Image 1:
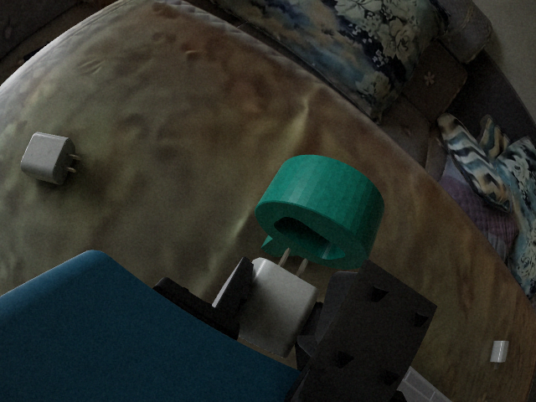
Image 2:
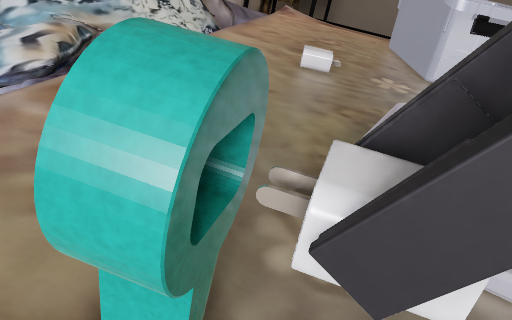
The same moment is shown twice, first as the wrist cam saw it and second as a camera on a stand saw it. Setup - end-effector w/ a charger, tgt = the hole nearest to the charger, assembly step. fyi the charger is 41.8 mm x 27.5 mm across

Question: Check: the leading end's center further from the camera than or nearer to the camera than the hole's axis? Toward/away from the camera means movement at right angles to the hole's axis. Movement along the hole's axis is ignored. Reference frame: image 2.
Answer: Nearer
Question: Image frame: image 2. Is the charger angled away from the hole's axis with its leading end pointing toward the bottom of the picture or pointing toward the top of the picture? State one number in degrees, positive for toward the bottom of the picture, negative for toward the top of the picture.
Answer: 0
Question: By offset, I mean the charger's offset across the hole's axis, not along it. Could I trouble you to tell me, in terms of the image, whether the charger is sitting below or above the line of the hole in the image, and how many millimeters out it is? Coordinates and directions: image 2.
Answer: Above, 1.6 mm
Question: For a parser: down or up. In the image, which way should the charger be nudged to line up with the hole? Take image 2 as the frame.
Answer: down
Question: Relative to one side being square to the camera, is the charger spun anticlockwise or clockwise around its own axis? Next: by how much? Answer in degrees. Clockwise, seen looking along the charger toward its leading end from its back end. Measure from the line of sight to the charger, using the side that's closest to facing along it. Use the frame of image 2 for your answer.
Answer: Anticlockwise, 31°
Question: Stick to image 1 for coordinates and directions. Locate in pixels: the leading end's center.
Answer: (298, 253)
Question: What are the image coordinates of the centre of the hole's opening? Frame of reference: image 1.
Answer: (308, 240)
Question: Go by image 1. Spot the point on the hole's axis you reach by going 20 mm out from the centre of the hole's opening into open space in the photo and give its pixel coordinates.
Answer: (295, 267)
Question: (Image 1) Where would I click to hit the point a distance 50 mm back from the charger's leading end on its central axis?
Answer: (258, 328)
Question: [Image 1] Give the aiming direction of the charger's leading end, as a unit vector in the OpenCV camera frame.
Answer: [0.47, -0.78, 0.42]
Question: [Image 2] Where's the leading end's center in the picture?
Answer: (263, 181)
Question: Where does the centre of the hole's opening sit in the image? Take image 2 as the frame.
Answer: (226, 174)
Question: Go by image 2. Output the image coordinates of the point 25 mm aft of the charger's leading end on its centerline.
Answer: (345, 209)
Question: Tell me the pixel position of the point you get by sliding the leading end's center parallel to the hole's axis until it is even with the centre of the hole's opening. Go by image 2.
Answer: (223, 168)
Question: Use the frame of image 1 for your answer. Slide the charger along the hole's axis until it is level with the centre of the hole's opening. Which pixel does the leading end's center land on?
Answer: (306, 236)
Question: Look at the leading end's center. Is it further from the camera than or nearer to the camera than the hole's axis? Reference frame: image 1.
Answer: Nearer
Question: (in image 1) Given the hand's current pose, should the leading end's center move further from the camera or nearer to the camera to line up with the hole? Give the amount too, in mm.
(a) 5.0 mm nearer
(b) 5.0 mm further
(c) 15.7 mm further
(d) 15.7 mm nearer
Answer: b
